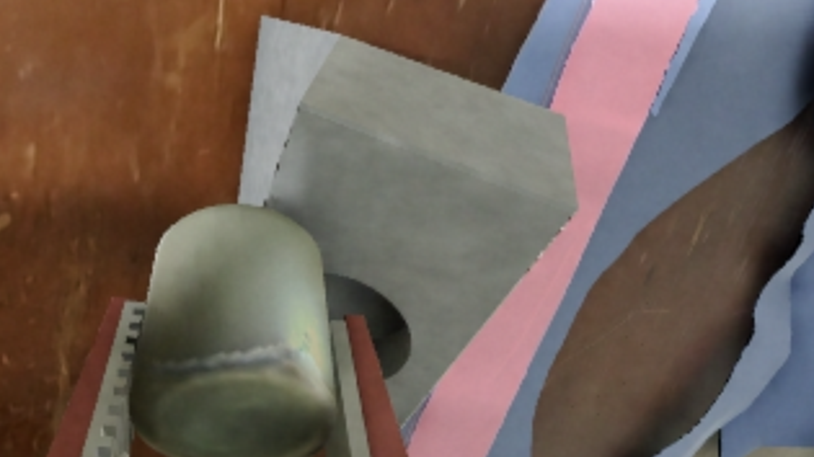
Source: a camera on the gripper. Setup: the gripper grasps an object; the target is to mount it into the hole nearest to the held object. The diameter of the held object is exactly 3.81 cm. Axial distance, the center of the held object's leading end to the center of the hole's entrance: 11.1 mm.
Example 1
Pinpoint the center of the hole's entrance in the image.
[332, 331]
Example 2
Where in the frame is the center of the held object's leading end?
[237, 263]
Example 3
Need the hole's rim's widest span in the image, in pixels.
157 px
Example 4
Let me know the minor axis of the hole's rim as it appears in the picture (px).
104 px
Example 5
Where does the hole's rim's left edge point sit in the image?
[262, 300]
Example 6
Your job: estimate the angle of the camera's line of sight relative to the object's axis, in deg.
45°
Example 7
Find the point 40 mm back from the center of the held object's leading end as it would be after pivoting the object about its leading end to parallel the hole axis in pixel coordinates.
[164, 399]
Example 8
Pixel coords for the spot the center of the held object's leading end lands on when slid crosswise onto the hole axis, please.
[322, 363]
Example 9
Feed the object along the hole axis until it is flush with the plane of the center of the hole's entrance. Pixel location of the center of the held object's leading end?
[252, 236]
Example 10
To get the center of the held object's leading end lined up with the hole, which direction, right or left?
right
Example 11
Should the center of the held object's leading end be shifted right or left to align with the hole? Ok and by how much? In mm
right, 27.0 mm
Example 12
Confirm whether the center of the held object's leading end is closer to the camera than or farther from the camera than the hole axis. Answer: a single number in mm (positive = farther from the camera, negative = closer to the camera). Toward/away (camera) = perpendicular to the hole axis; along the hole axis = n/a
-19.8
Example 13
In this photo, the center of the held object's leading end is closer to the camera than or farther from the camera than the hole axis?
closer
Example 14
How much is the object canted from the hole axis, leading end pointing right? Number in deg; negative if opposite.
-18
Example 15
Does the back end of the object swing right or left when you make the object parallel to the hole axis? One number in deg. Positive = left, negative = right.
18
